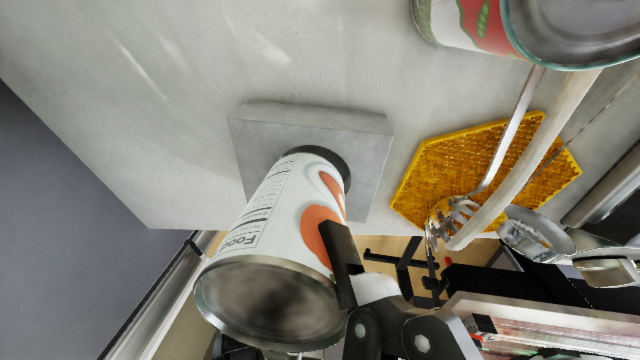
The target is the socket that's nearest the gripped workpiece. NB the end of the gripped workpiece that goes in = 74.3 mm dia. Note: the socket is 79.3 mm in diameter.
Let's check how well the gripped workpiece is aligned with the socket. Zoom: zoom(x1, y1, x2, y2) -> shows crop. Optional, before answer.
zoom(90, 0, 450, 360)
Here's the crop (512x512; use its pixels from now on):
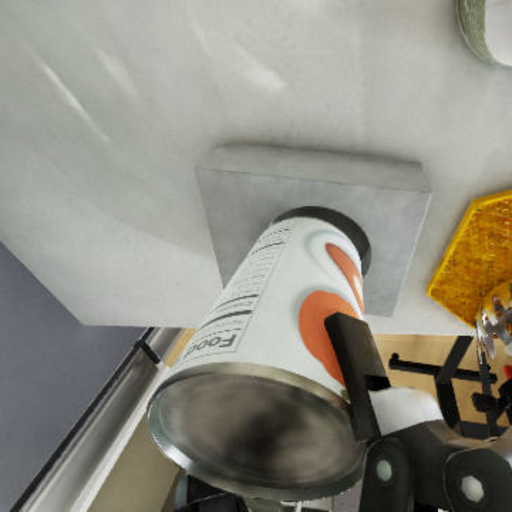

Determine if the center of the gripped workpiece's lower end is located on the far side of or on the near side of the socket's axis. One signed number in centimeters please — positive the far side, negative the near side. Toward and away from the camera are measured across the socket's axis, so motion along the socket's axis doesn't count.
-0.01

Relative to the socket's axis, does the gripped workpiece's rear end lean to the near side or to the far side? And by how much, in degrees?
near side, 10°

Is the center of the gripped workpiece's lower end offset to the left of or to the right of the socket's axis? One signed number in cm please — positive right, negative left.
-0.48
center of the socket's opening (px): (316, 255)
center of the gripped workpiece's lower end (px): (306, 267)
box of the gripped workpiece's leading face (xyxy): [253, 215, 360, 310]
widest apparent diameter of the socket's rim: 110 px
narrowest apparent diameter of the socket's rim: 87 px
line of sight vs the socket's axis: 39°
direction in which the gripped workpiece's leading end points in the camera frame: [0.08, -0.48, 0.87]
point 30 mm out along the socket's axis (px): (309, 285)
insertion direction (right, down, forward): [0.11, -0.62, 0.78]
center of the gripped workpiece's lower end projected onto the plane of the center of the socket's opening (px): (309, 254)
